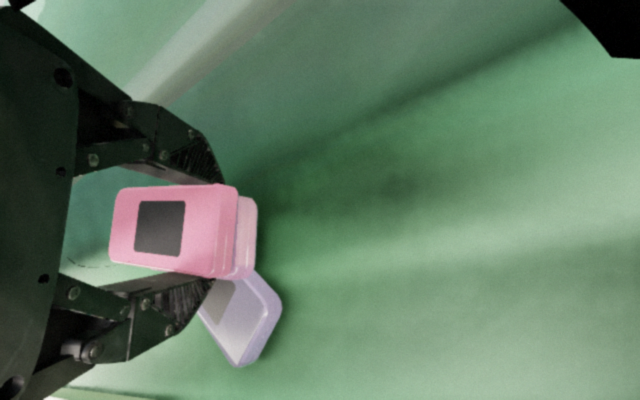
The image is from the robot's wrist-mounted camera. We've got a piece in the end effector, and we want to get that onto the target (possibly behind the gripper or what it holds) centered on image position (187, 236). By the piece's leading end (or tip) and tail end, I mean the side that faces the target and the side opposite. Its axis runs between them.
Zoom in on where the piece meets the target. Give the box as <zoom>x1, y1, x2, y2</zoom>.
<zoom>120, 100, 320, 300</zoom>
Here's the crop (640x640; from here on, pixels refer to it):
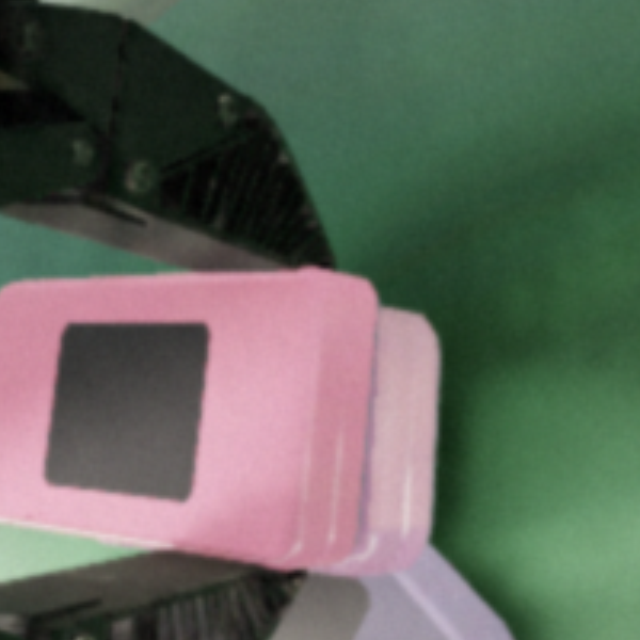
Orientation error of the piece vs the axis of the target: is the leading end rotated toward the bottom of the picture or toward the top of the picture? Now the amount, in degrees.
0°
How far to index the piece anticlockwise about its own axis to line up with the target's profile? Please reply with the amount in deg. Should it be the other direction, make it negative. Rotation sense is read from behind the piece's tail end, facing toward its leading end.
+2
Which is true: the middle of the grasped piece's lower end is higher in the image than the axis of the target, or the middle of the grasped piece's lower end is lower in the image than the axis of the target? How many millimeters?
higher, 5.5 mm
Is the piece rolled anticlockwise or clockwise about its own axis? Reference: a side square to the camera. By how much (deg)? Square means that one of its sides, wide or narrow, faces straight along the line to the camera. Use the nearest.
0°
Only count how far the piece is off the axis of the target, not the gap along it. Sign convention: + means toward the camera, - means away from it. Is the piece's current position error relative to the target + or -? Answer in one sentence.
The error is +.
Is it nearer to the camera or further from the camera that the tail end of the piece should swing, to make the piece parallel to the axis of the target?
further
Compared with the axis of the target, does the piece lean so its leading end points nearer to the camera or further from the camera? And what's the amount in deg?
further, 7°
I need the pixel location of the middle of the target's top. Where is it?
(217, 437)
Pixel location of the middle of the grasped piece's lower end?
(189, 410)
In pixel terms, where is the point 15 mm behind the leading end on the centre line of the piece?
(124, 407)
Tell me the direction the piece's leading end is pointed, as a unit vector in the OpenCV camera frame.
[0.47, 0.13, 0.87]
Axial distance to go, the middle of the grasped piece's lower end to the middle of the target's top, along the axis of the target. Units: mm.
8.7 mm
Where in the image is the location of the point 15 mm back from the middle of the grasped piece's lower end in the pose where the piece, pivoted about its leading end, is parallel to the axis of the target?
(119, 406)
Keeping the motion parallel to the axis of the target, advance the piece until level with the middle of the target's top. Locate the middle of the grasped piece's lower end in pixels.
(227, 413)
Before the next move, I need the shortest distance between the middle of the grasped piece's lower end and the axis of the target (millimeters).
6.2 mm
